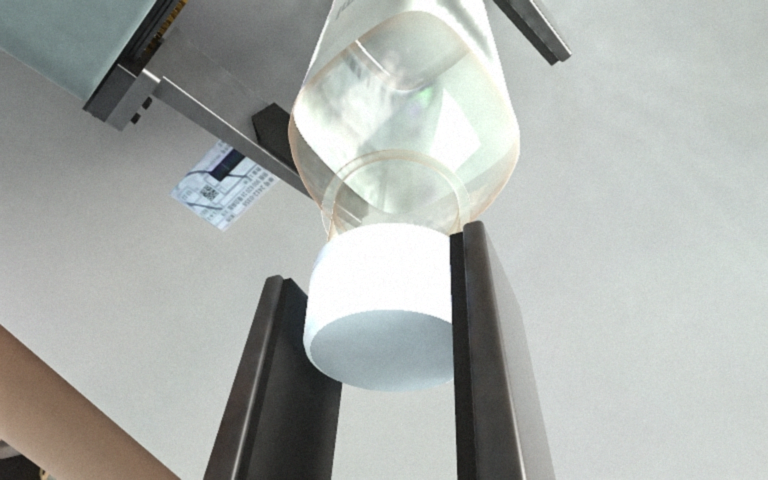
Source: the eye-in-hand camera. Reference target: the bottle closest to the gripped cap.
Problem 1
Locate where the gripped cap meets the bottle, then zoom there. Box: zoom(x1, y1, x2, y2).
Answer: zoom(280, 170, 510, 400)
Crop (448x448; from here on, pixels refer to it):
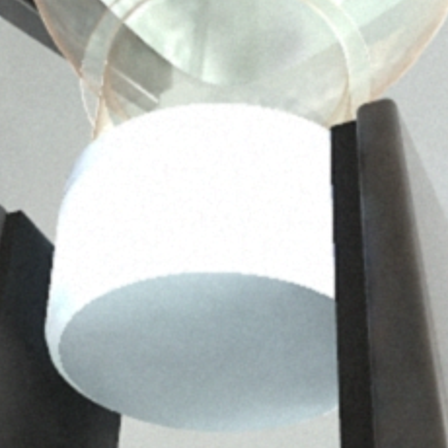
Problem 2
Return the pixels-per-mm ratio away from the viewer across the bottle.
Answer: 6.1
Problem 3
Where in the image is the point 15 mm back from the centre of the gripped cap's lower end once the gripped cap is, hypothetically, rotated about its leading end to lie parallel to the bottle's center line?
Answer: [215, 302]
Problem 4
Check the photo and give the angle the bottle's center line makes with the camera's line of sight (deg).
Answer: 42
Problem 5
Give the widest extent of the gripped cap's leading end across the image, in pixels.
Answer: 314
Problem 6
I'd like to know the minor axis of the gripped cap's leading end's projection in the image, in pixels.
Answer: 190
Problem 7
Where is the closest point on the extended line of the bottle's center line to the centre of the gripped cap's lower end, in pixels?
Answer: [219, 207]
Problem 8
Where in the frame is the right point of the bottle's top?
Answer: [356, 196]
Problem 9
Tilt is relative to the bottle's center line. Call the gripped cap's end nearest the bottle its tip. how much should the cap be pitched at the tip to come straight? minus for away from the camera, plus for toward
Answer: -10°
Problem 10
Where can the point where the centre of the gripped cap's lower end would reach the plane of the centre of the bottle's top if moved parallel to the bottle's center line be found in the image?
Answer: [221, 188]
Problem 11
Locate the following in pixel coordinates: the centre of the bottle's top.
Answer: [220, 188]
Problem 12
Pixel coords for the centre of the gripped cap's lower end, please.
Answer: [220, 208]
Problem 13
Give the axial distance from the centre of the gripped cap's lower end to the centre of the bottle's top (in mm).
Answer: 3.5
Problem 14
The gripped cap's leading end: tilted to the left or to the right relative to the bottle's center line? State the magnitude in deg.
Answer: 2° left
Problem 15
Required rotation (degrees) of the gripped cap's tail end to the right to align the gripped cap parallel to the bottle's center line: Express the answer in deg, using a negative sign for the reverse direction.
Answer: -2
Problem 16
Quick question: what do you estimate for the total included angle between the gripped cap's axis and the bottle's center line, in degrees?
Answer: 10
